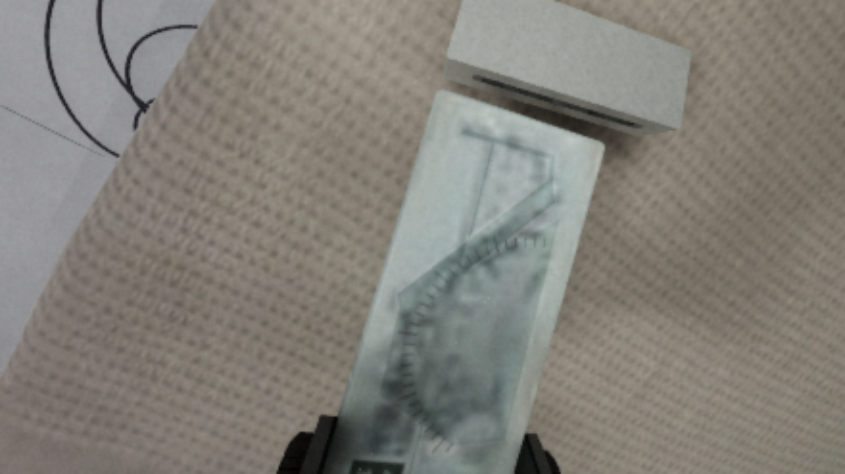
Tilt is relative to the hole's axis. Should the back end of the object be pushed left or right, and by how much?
Right, 4°

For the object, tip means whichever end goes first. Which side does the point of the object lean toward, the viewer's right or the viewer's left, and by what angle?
The viewer's right, 4°

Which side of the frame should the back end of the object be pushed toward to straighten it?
Right

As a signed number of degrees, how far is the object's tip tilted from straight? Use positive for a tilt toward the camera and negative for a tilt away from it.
+7°

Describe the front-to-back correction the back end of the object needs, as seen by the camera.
Leaning toward the camera

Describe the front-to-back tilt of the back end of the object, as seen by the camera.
Leaning away from the camera

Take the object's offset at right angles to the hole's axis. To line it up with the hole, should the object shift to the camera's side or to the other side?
the other side

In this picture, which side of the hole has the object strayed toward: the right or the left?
It has strayed toward the left.

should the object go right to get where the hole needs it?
yes
